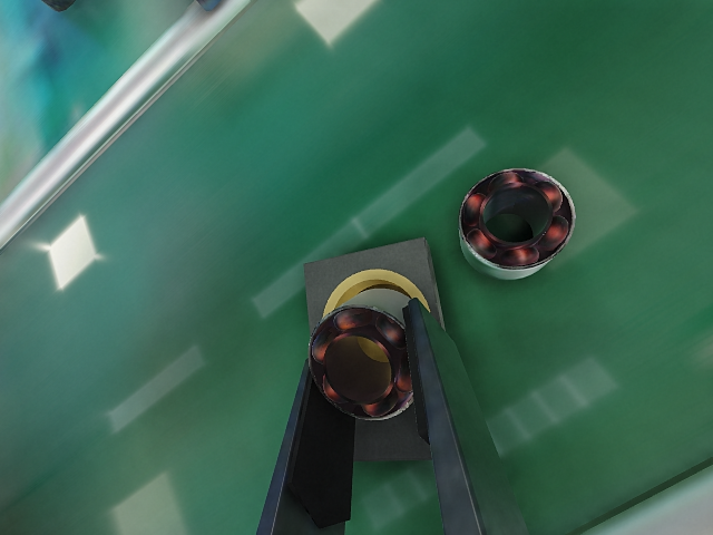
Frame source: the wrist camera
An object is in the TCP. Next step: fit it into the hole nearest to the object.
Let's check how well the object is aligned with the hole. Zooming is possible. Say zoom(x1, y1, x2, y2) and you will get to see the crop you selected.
zoom(290, 220, 500, 430)
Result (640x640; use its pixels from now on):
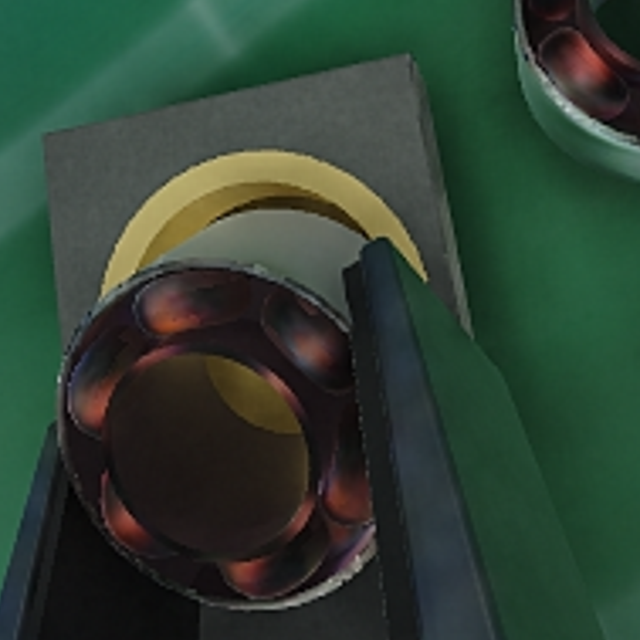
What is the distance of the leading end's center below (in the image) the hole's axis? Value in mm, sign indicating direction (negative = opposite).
+4.7
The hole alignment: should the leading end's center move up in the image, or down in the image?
Up
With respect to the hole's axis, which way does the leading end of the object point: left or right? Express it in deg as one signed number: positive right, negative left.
+0.7
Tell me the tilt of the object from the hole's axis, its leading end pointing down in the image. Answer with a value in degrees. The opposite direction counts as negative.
-17.8
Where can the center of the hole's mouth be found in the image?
[256, 321]
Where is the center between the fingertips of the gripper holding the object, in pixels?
[268, 404]
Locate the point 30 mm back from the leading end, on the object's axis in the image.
[224, 430]
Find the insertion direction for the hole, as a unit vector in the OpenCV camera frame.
[0.33, 0.18, 0.93]
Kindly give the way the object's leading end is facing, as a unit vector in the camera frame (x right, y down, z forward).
[0.32, -0.13, 0.94]
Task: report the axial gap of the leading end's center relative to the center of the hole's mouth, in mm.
7.1 mm
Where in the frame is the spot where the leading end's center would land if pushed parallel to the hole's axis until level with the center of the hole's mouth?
[294, 351]
